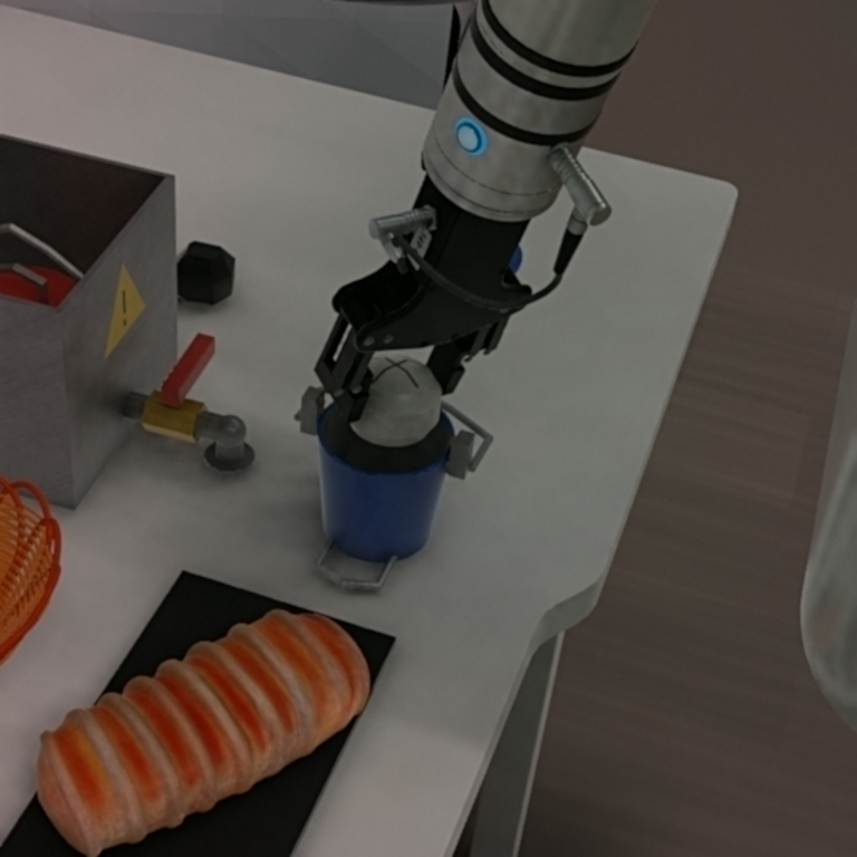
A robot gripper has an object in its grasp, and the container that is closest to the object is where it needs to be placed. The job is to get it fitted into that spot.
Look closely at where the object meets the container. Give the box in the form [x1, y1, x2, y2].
[310, 310, 590, 590]
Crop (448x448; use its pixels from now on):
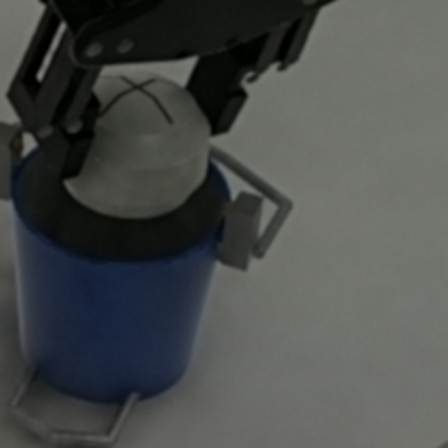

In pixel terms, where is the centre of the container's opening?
[121, 193]

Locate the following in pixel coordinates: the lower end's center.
[127, 183]

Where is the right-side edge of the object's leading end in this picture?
[190, 190]

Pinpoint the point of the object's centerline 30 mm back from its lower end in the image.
[136, 98]

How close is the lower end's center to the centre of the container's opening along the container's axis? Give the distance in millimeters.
5.8 mm

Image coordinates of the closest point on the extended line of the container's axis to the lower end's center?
[123, 178]

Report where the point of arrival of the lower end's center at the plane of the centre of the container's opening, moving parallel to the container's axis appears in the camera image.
[126, 198]

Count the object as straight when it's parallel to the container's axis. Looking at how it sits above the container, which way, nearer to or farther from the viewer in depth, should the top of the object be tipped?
Toward the viewer

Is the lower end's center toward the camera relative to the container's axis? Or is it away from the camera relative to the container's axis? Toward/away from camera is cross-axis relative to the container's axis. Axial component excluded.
Toward

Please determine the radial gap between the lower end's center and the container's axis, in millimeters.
2.7 mm
